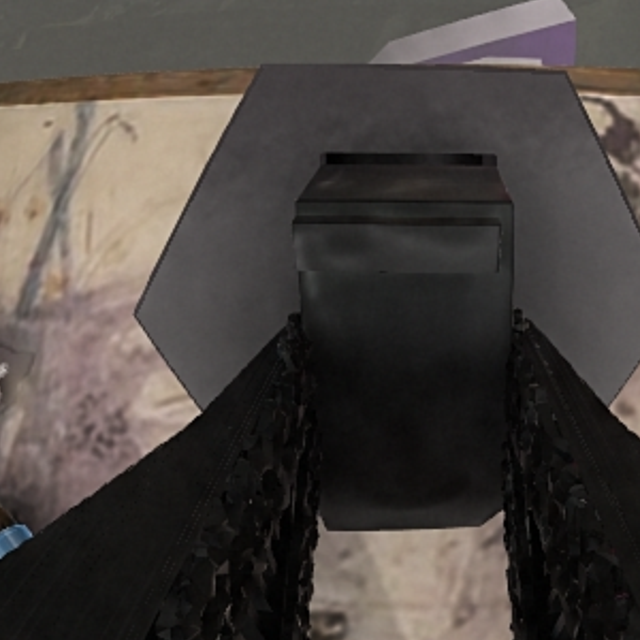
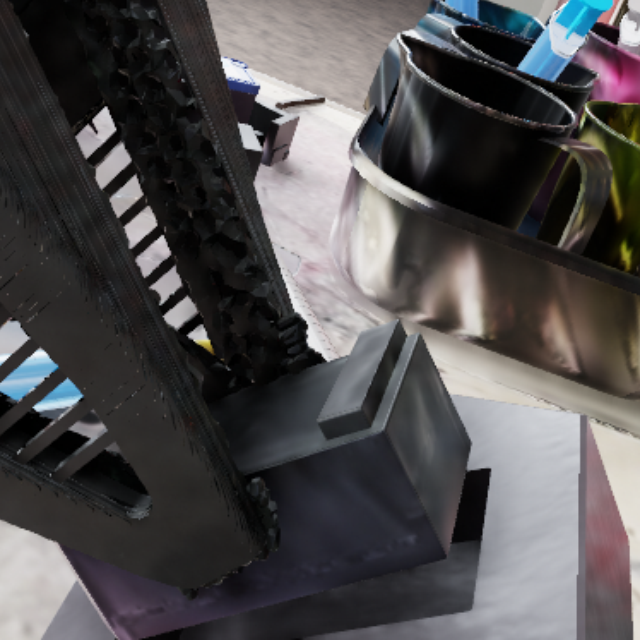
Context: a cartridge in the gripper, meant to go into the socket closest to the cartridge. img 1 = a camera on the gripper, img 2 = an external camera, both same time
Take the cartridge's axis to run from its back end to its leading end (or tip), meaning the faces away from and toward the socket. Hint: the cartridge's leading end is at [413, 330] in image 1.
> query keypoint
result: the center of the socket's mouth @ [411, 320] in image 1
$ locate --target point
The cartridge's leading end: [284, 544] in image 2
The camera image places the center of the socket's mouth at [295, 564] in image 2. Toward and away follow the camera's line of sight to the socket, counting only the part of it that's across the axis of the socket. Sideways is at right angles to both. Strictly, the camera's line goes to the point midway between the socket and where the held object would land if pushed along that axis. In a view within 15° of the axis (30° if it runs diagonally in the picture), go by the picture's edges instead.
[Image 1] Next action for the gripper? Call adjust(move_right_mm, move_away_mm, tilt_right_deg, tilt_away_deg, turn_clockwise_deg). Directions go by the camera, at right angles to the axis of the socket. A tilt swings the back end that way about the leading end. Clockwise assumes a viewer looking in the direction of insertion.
adjust(0.0, -0.1, 6, -4, 1)
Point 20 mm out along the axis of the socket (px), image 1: [421, 371]
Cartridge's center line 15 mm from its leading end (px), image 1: [411, 376]
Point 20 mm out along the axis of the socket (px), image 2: [241, 460]
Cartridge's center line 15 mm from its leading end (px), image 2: [239, 461]
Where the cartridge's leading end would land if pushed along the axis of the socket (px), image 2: [295, 564]
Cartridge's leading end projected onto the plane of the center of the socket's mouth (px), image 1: [412, 321]
